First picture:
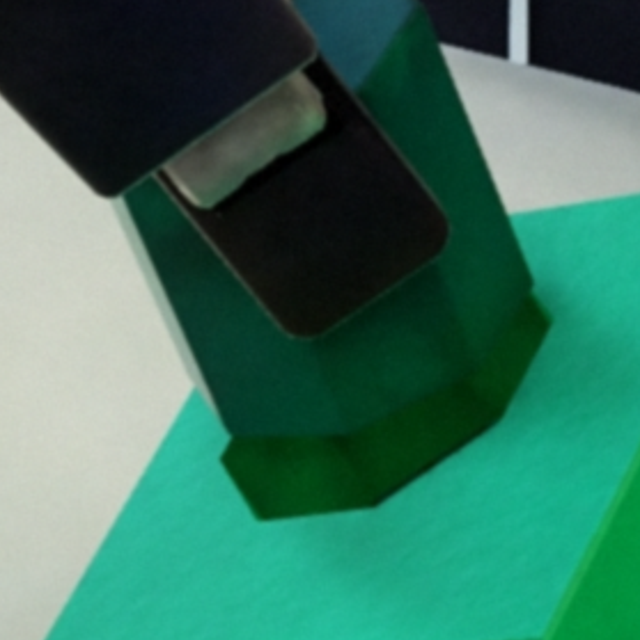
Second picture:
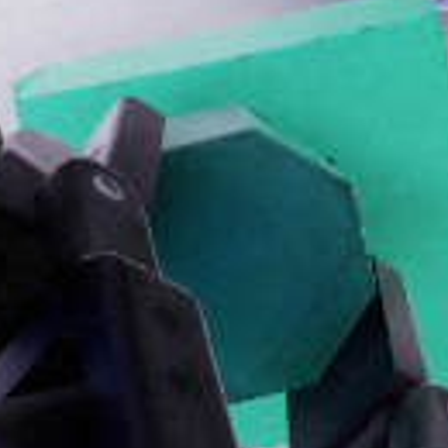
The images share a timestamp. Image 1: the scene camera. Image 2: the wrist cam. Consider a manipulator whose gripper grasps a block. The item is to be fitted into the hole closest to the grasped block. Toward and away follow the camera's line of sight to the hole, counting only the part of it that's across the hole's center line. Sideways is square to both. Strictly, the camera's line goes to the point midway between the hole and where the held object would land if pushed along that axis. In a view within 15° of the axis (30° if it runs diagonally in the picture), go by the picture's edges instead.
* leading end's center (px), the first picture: (361, 332)
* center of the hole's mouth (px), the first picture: (385, 390)
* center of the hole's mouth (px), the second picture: (228, 228)
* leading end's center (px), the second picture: (214, 221)
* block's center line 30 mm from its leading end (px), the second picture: (226, 260)
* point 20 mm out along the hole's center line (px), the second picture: (221, 266)
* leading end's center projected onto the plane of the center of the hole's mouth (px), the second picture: (216, 211)
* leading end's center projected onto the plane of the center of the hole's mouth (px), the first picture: (387, 370)
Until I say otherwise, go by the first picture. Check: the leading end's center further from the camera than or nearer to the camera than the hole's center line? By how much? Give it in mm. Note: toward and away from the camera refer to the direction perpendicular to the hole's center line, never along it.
further, 3.4 mm
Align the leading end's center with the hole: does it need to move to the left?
yes
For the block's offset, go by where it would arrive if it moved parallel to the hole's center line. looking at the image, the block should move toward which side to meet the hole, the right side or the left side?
the left side
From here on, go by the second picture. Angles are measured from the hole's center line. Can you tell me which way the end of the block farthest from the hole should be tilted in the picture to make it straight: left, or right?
Left
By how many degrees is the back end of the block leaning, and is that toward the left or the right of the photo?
6°, toward the right.
